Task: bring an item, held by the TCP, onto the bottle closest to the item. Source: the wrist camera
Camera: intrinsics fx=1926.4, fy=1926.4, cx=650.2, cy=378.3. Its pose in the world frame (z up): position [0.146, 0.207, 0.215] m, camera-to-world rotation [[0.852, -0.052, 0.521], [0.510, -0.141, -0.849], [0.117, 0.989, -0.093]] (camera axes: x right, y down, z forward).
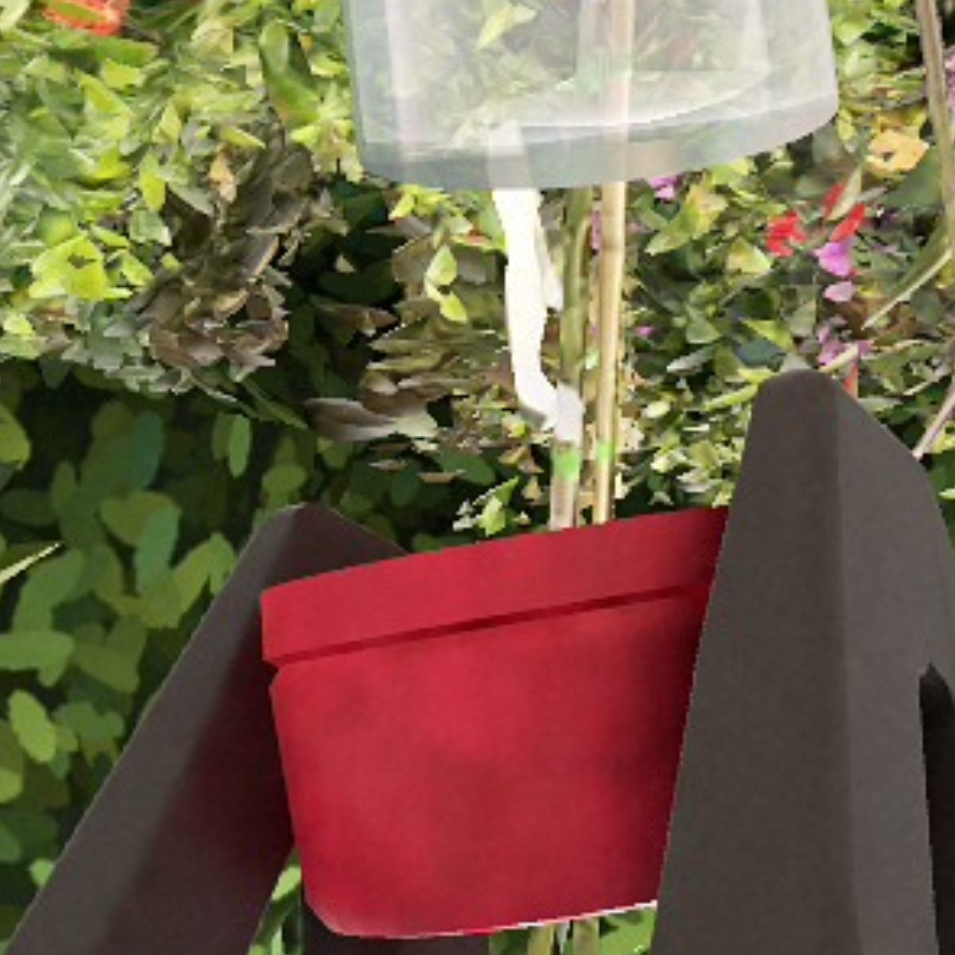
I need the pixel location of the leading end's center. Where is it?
[551, 547]
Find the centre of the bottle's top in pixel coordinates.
[599, 136]
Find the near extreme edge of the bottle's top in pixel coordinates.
[599, 75]
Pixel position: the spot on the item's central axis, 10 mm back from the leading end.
[580, 730]
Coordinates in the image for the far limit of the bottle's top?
[599, 184]
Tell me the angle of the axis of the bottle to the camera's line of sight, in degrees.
77
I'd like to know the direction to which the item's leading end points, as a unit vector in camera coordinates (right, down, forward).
[-0.17, -0.98, 0.13]
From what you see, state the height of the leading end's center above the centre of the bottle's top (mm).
21
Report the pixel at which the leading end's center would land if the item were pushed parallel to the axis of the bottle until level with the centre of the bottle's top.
[509, 179]
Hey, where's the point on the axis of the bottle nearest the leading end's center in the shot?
[646, 534]
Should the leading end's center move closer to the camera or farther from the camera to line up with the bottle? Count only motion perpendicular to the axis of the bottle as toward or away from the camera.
closer
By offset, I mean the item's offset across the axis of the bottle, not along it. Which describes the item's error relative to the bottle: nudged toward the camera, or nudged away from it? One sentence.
It's nudged away from the camera.
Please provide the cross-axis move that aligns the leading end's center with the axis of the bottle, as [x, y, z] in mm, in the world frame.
[0.4, 9.6, 0.0]
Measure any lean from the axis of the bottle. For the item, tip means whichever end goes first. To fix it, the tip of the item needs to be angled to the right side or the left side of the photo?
It needs to be angled to the right side.
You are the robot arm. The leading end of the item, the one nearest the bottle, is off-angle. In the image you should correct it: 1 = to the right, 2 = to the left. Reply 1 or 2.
1
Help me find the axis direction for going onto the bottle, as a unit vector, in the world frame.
[0.00, 0.00, -1.00]
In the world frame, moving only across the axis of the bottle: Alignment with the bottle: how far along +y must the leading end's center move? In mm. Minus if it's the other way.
10
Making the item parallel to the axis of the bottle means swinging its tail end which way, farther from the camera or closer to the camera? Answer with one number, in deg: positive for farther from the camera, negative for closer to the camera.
2
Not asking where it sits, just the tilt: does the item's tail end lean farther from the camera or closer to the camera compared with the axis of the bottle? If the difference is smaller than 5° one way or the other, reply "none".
none
